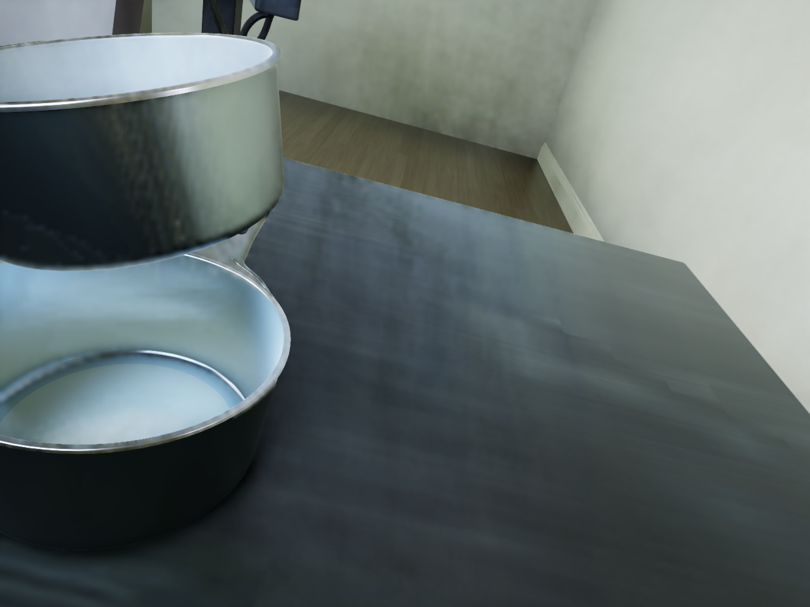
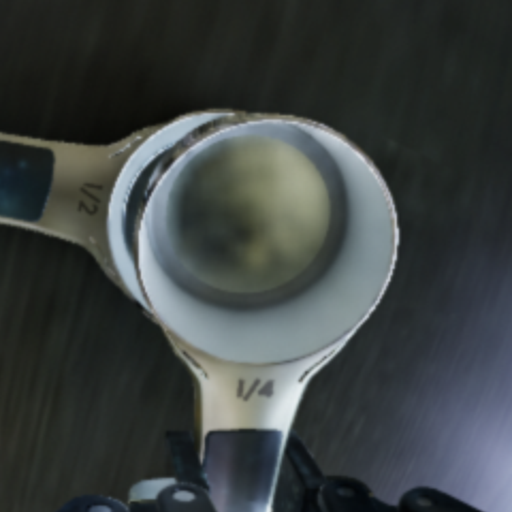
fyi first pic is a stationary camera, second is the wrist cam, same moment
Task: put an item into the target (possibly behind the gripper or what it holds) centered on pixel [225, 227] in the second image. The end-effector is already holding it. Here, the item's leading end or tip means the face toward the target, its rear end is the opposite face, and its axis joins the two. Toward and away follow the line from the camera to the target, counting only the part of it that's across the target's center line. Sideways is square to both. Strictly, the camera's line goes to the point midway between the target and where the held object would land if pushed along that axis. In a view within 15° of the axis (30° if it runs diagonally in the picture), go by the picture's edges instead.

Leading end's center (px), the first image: (143, 205)
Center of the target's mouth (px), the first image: (119, 321)
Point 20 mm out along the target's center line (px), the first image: (118, 239)
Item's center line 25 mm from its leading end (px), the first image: (101, 64)
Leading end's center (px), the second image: (249, 216)
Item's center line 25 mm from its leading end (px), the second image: (271, 251)
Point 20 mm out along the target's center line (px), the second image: (238, 232)
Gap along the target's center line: 28.5 mm
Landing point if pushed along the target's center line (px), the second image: (229, 212)
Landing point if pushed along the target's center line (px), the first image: (142, 326)
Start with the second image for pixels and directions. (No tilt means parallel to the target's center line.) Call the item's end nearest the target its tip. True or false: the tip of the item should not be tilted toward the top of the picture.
True
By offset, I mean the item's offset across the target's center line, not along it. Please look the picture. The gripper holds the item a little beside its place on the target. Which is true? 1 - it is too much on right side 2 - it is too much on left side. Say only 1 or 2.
1
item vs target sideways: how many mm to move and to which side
1.1 mm, left
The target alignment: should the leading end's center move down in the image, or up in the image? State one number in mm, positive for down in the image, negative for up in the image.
+4.7
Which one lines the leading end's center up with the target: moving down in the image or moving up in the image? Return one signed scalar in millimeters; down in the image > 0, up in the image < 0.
+4.7
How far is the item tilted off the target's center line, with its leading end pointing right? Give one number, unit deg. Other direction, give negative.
0
